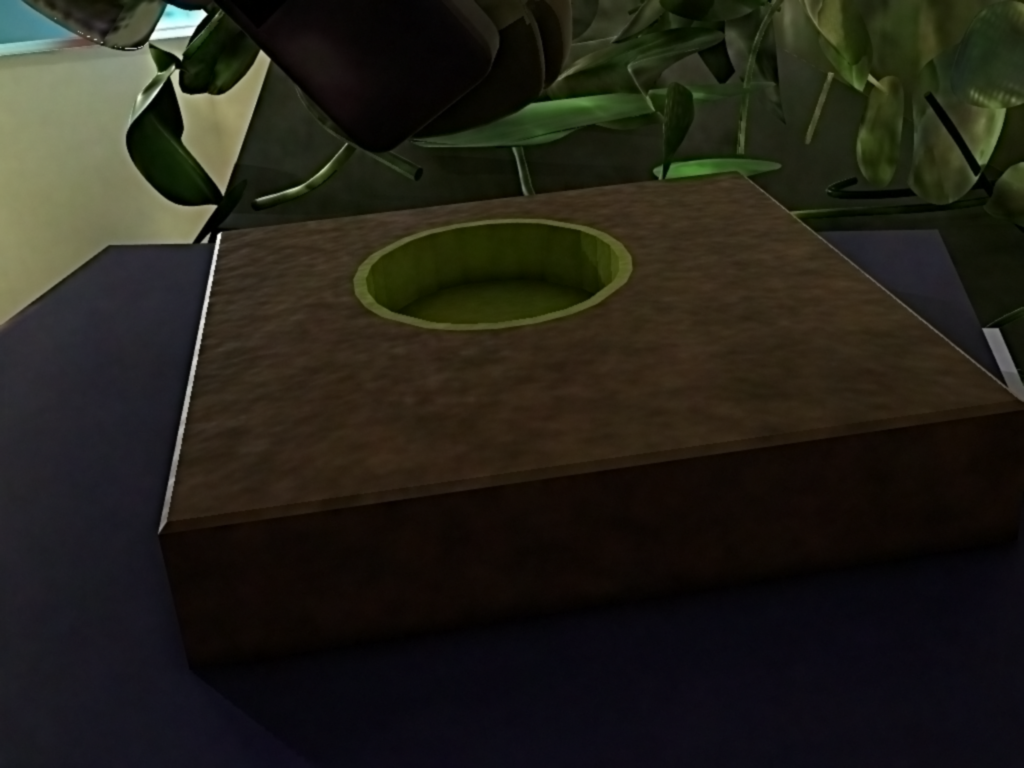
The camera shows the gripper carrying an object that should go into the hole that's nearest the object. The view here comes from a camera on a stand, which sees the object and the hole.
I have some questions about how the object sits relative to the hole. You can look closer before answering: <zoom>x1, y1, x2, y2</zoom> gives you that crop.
<zoom>130, 0, 700, 570</zoom>
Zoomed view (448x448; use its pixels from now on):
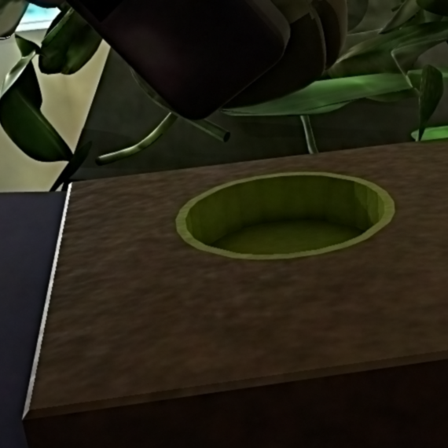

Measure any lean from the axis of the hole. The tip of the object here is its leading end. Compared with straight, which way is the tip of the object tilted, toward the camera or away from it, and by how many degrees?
Away from the camera, 13°

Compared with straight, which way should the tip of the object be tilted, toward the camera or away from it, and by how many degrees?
Toward the camera, 13°

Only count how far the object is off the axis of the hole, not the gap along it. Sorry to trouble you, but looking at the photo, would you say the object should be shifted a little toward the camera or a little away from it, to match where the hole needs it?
toward

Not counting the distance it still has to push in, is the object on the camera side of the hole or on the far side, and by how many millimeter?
On the far side, 3.5 mm.

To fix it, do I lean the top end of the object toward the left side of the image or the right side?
Right side

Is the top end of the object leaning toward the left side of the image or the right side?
Left side

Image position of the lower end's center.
(252, 65)

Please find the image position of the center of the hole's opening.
(284, 210)

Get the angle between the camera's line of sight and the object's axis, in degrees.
66

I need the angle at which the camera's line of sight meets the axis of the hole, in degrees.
70

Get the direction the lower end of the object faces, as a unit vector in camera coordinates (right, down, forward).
[0.17, 0.77, 0.62]

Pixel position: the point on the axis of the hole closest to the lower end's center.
(272, 68)

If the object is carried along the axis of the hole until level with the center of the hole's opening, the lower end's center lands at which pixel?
(265, 206)
